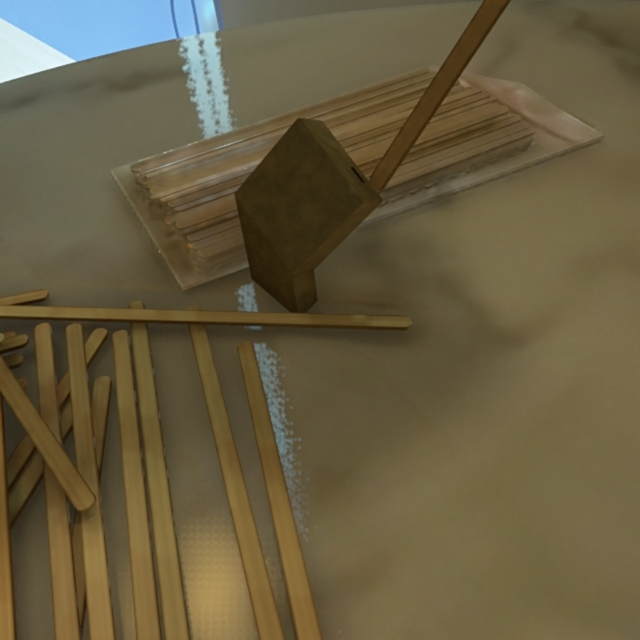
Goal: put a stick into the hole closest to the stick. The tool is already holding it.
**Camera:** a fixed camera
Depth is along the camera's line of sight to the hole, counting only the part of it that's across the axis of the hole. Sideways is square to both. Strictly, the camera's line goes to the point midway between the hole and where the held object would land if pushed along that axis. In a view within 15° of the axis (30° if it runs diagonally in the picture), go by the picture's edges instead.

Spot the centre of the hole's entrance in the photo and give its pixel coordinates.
(357, 175)
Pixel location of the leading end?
(373, 188)
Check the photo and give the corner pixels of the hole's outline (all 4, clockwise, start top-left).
(349, 167), (353, 167), (365, 182), (362, 182)
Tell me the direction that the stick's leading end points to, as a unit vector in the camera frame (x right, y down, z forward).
[-0.45, 0.63, 0.63]
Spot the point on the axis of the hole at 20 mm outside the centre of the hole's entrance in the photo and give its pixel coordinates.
(407, 122)
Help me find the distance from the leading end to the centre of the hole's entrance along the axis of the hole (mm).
1 mm
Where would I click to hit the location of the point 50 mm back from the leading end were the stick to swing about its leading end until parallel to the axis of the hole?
(513, 46)
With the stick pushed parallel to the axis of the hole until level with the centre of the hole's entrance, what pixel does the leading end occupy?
(370, 190)
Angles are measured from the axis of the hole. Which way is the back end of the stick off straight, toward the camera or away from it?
Toward the camera, by 8°.
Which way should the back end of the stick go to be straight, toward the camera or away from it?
Away from the camera, by 8°.
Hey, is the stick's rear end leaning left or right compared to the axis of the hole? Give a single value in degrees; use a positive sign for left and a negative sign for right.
10
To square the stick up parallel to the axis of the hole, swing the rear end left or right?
Right
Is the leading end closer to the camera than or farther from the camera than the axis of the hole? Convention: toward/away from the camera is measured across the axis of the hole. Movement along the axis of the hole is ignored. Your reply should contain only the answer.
Closer
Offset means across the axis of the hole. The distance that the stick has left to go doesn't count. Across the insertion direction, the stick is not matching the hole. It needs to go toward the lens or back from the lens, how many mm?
Back from the lens, 1 mm.
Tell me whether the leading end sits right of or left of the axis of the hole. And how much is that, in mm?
Right, 6 mm
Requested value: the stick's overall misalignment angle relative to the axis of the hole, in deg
13°
